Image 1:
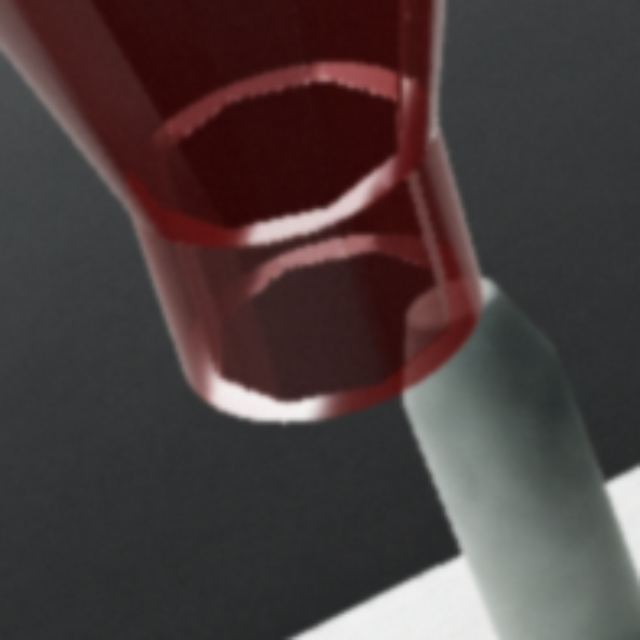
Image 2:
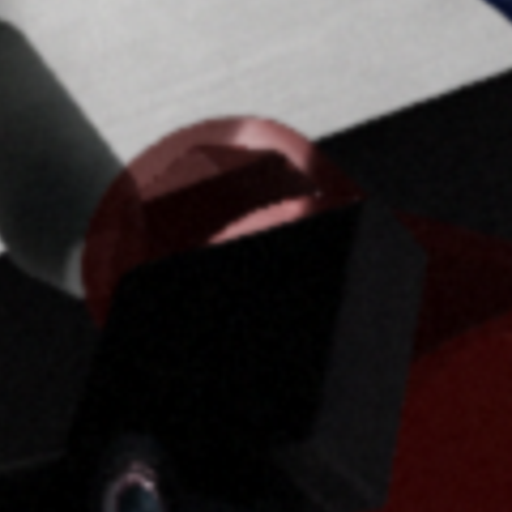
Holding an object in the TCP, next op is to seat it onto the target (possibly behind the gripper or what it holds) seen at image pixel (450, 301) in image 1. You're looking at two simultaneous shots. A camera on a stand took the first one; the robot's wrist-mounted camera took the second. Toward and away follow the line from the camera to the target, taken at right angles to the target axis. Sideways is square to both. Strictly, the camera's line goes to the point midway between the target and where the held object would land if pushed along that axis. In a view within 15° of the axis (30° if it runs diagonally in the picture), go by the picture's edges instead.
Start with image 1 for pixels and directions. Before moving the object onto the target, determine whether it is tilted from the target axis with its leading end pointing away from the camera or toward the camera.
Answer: away
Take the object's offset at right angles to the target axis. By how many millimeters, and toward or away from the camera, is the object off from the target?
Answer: 1.3 mm toward the camera.
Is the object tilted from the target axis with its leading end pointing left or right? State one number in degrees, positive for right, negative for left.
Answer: -4
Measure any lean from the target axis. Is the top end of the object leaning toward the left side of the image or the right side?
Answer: Right side
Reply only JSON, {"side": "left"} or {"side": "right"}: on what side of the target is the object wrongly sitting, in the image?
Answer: {"side": "left"}
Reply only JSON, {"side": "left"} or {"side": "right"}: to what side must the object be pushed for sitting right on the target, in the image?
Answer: {"side": "right"}
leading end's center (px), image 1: (332, 326)
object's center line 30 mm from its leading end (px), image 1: (242, 33)
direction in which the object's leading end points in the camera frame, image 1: [0.29, 0.79, 0.54]
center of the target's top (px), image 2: (104, 263)
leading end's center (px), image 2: (216, 244)
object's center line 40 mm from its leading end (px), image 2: (406, 472)
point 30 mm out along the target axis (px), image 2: (244, 465)
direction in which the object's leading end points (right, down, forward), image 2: [-0.44, -0.34, 0.83]
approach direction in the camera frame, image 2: [-0.49, -0.45, 0.74]
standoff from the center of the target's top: 2.5 mm
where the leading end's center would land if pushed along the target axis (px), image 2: (205, 230)
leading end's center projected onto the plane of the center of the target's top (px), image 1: (342, 350)
